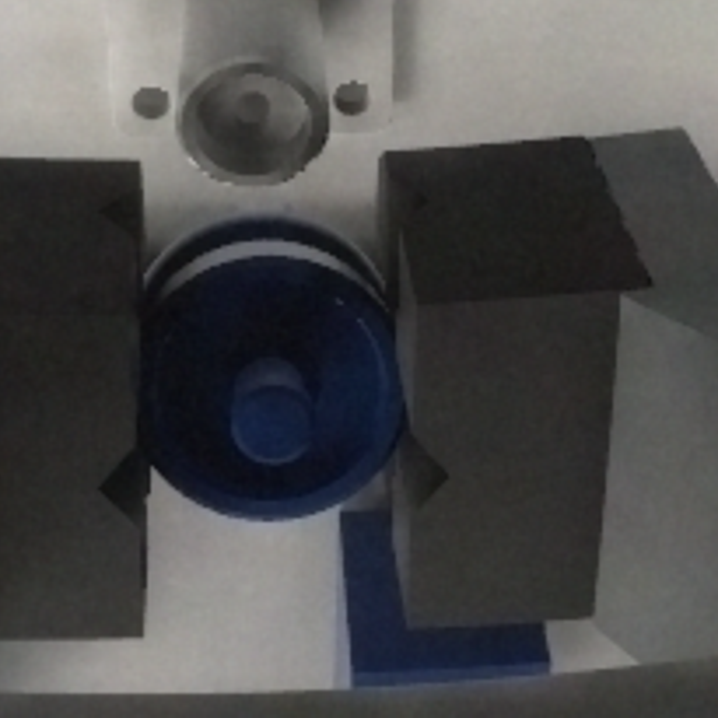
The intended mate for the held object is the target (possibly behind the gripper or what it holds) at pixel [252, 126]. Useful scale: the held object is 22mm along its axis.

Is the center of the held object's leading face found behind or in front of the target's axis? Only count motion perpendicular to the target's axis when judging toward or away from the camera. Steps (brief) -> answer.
Leading end at [261, 335], target at [252, 126]
Gap along the axis ≈ 7.3 mm
Pushed straight on, it lands at [260, 262]
Its miss has a component of 136.2 px away from the viewer
Scale that way ≈ 15.48 px/mm
Offset = 136.2 / 15.48 = 8.8 mm
Answer: Behind
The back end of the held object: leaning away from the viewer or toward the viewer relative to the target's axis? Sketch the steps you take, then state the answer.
If it were straight, the held object would be seen about 35° from end-on
It's seen about 10° from end-on
Its back end leans 35 - 10 = 25° toward the viewer, so its leading end points away from the viewer
Answer: Toward
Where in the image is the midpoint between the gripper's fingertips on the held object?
[260, 264]
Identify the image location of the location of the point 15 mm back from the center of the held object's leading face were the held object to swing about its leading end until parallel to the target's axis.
[266, 517]
